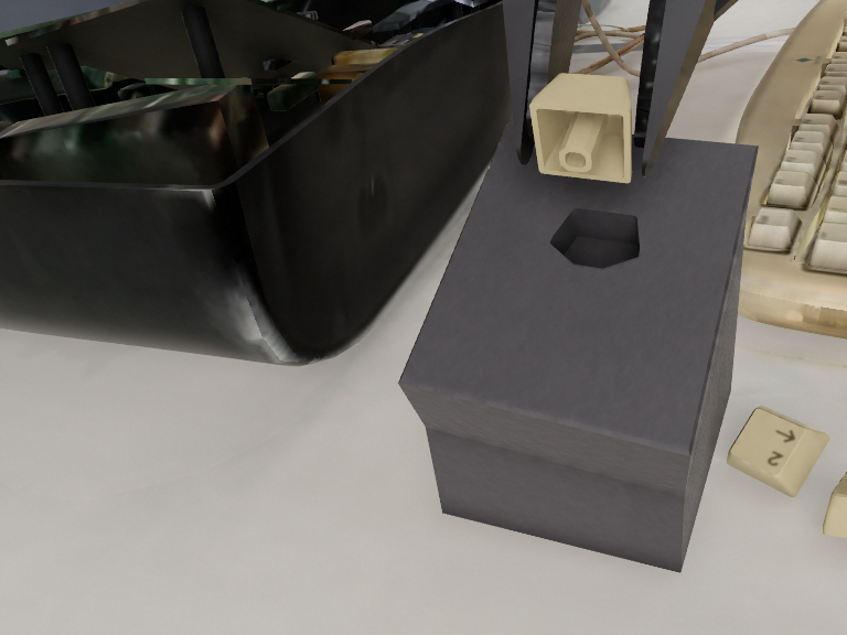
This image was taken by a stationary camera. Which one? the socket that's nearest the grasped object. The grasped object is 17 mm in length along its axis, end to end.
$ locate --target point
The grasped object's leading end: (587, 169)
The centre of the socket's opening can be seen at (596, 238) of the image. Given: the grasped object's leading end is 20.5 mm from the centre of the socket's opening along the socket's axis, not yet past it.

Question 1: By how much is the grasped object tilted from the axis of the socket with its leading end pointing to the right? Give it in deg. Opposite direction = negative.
-1
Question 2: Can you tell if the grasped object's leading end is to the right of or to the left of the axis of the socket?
left
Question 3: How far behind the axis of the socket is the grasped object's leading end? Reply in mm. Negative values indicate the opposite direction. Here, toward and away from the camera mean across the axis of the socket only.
0.8
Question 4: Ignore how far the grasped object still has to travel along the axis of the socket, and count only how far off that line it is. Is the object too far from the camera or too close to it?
Too far from the camera, by 0.8 mm.
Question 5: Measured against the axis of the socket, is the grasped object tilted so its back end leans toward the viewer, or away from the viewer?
away
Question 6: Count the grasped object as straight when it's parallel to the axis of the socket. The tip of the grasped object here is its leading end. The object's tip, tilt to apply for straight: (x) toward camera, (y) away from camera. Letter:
y
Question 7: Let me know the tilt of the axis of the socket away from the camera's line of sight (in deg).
37
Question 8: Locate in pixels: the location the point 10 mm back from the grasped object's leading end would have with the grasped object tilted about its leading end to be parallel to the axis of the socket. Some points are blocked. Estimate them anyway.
(583, 130)
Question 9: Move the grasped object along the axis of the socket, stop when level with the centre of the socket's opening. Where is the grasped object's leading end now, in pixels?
(593, 235)
